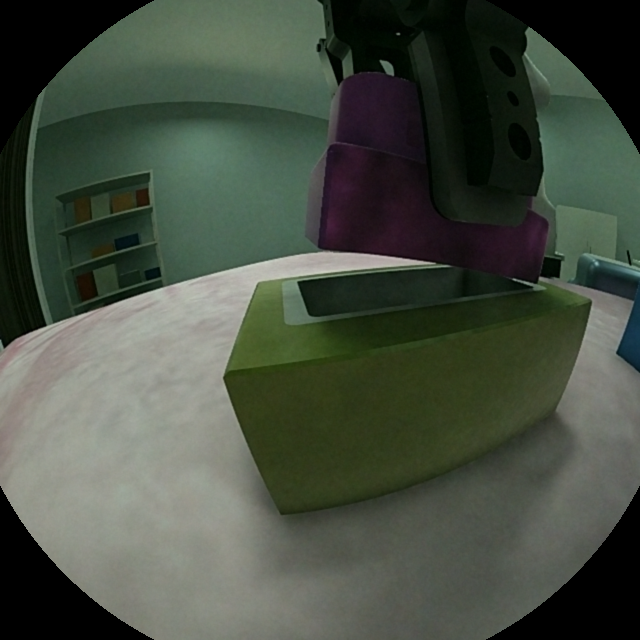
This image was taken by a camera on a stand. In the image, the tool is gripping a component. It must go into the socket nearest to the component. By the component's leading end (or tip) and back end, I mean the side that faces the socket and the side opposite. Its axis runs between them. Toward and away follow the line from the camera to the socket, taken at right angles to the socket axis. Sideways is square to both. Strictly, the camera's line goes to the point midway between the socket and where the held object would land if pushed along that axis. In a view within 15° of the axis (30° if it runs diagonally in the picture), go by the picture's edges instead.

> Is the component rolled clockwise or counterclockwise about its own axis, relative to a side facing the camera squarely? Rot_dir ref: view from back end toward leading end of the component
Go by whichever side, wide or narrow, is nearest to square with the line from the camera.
Counterclockwise
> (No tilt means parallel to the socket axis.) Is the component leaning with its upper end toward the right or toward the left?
Its upper end is leaning toward the right.
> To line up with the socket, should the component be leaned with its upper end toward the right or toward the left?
Its upper end should be leaned toward the left.
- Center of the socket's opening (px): (420, 281)
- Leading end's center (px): (429, 255)
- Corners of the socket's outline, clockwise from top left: (296, 280), (466, 265), (536, 287), (309, 318)
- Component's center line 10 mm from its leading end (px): (435, 218)
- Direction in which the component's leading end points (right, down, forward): [-0.09, 0.92, 0.39]
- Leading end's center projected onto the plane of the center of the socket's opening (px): (429, 284)
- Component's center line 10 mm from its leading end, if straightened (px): (429, 217)
